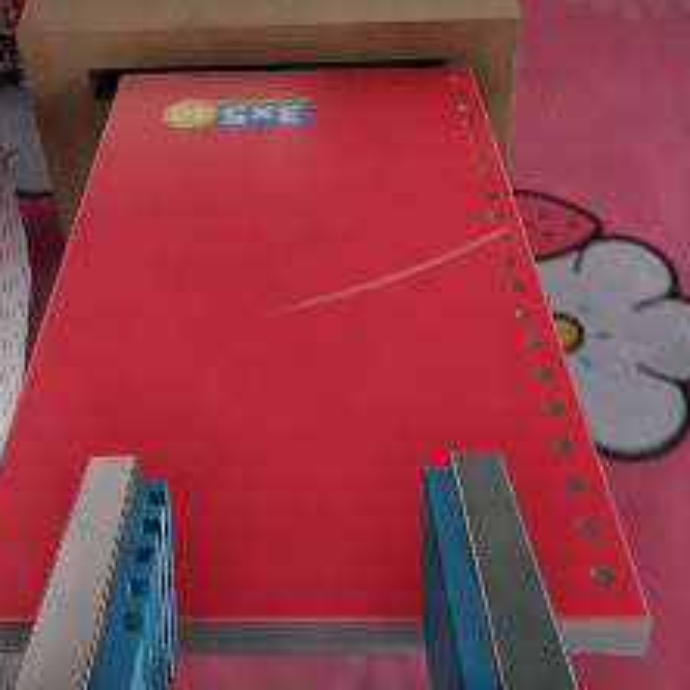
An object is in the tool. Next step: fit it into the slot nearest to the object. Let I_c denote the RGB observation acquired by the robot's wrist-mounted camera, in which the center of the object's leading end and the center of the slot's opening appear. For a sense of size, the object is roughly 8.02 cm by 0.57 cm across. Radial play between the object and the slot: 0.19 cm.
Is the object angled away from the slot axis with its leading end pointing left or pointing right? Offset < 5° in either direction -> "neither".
neither

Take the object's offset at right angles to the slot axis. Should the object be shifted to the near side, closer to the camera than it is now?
No

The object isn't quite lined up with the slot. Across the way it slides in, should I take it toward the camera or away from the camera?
away

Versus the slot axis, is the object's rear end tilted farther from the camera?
no

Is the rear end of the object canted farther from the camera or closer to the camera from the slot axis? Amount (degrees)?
closer, 10°

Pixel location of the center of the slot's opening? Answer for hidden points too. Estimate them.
(266, 79)

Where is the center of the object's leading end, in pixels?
(295, 81)

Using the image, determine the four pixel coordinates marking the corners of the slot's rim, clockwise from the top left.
(87, 69), (447, 58), (446, 89), (93, 100)

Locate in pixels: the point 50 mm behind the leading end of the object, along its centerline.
(295, 215)

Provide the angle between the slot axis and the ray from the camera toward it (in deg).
40°

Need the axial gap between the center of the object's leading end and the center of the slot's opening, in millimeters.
3.2 mm

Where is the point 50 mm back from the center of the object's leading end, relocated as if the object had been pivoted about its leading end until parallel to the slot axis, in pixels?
(294, 251)

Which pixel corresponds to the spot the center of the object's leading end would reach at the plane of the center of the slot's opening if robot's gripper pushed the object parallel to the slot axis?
(295, 72)
